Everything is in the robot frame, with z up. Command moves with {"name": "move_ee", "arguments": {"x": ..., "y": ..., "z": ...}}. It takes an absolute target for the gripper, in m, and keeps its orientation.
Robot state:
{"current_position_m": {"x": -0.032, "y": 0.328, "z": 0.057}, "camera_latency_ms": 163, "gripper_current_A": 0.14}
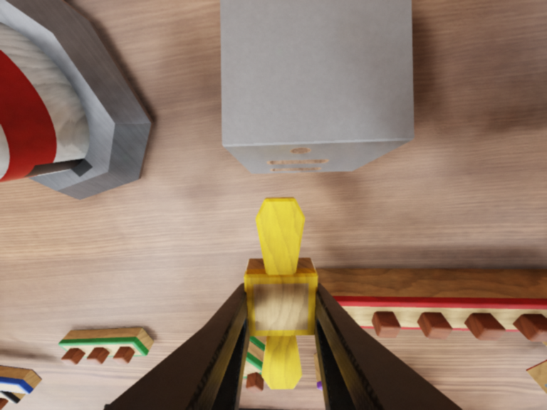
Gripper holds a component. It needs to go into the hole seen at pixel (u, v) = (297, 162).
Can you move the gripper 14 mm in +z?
{"name": "move_ee", "arguments": {"x": -0.032, "y": 0.328, "z": 0.071}}
